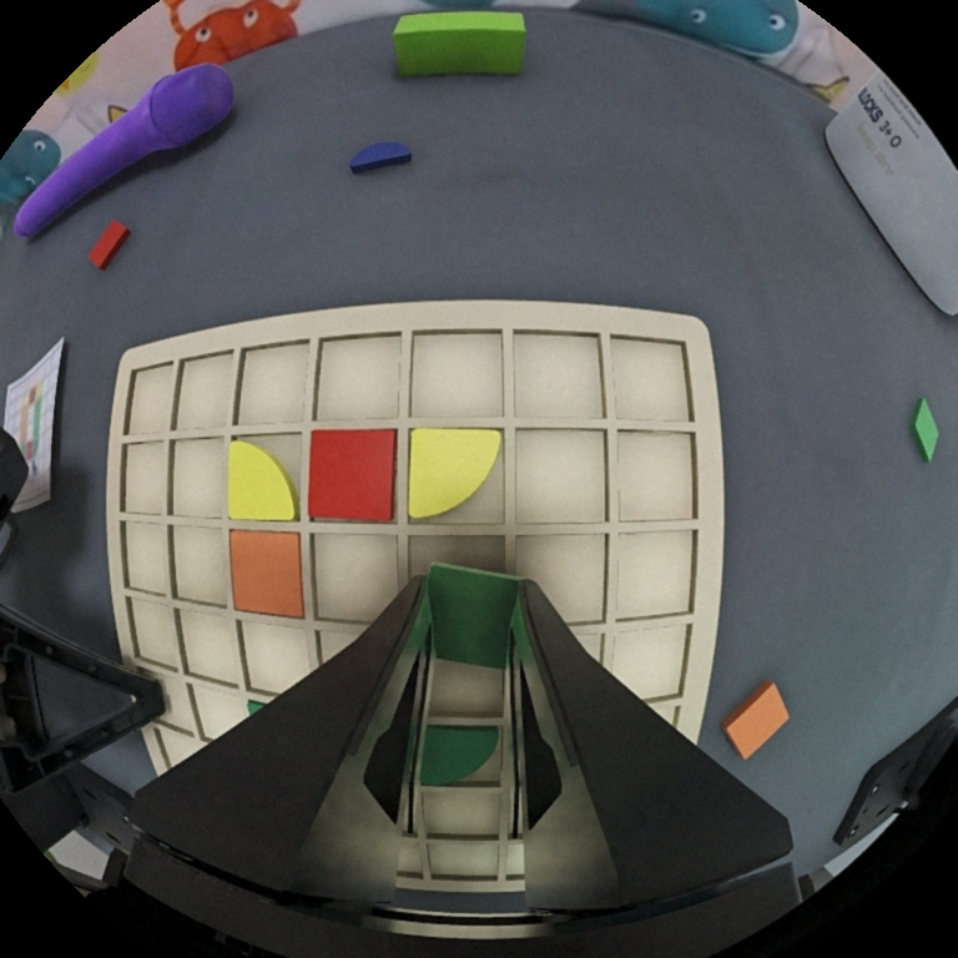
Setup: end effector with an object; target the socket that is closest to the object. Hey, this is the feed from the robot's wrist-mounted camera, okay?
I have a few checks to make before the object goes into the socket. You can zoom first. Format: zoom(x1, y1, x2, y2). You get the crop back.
zoom(340, 500, 600, 760)
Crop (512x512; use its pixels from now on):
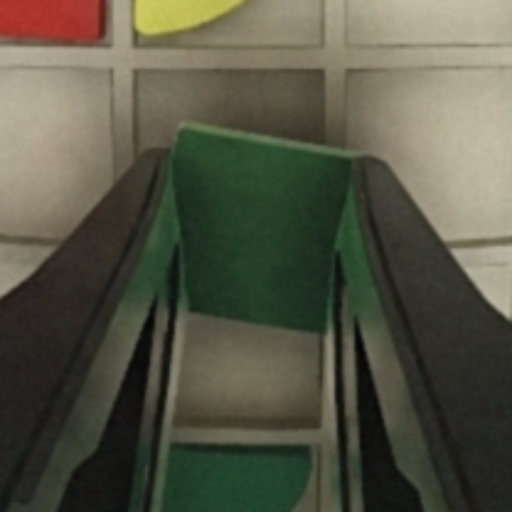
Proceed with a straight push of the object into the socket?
Not yet. Roll the object 11 degrees counterclockwise, as seen from its tail end. Move the object 4.3 mm left and 7.4 mm up in the image. Then slide it straight in.
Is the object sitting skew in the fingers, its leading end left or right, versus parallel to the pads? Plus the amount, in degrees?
0 degrees
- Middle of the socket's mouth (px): [228, 164]
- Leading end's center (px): [258, 225]
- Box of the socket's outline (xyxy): [133, 69, 323, 253]
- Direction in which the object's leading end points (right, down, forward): [0.00, 0.02, 1.00]
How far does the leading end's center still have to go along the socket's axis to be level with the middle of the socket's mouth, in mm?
Unclear from nearly end-on: probably 0 to 9 mm. A look from the side would settle it.
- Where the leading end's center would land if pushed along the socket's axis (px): [259, 214]
